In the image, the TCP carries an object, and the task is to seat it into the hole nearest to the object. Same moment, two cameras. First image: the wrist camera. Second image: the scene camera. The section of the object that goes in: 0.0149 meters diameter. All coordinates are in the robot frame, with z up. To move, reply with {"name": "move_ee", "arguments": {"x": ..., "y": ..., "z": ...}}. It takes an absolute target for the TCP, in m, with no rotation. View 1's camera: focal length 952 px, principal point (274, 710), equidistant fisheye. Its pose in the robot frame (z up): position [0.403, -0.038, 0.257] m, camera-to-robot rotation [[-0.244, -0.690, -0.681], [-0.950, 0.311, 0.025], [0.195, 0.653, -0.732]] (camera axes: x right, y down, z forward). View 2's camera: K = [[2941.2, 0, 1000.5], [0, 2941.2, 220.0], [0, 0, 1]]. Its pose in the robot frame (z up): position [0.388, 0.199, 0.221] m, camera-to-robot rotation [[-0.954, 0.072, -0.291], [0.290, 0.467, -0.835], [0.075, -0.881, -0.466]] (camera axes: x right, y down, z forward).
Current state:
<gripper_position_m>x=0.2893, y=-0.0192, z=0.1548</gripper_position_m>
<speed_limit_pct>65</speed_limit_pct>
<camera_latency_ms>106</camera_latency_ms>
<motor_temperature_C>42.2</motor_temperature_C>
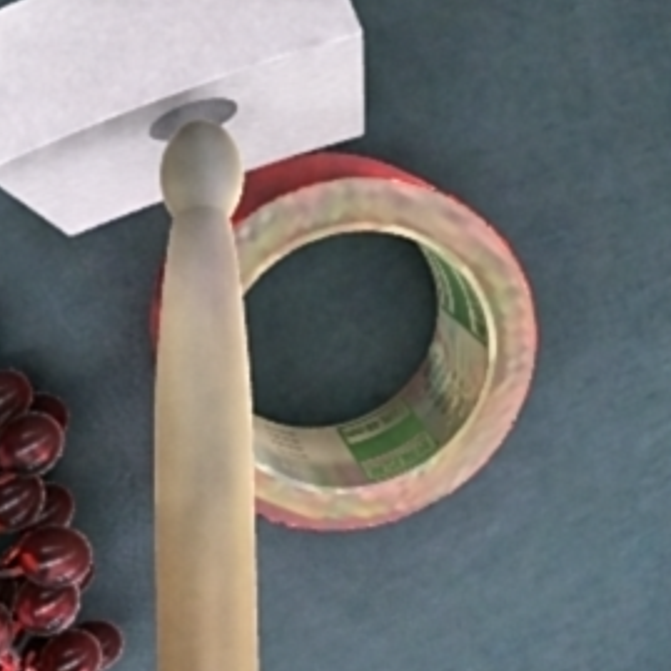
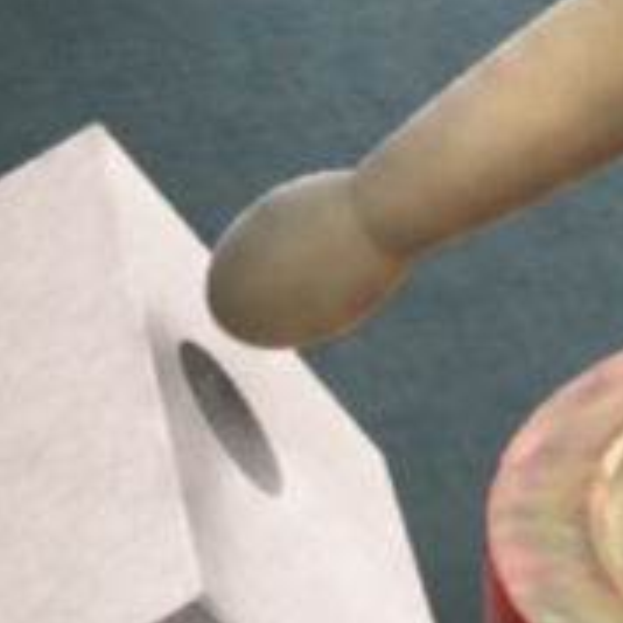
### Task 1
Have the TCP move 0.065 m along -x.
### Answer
{"name": "move_ee", "arguments": {"x": 0.2243, "y": -0.0192, "z": 0.1548}}
